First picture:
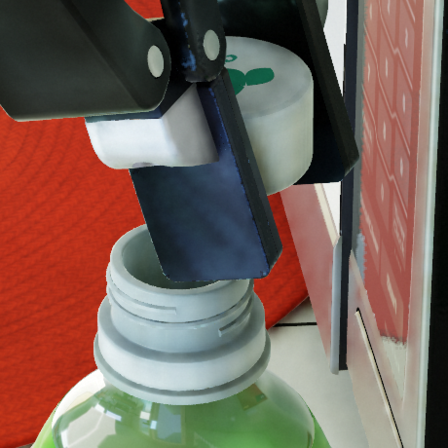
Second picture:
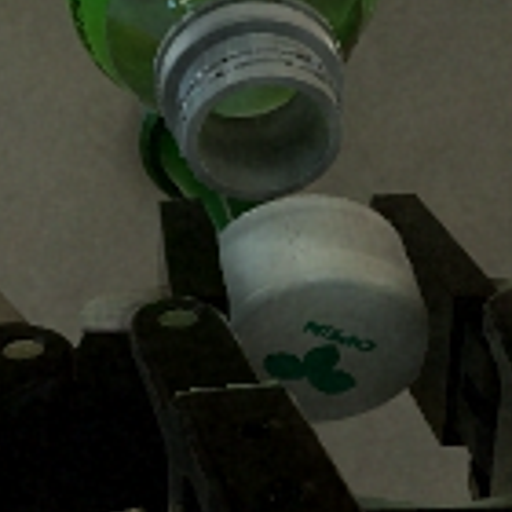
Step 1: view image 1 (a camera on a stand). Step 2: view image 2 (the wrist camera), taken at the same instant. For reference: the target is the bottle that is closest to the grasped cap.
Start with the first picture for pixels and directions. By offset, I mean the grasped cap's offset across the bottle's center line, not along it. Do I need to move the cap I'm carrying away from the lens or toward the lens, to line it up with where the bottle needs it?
I need to move it away from the lens.

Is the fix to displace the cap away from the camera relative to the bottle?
Yes

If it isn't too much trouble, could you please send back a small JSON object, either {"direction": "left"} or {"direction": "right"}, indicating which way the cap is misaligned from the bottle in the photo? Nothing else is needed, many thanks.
{"direction": "right"}
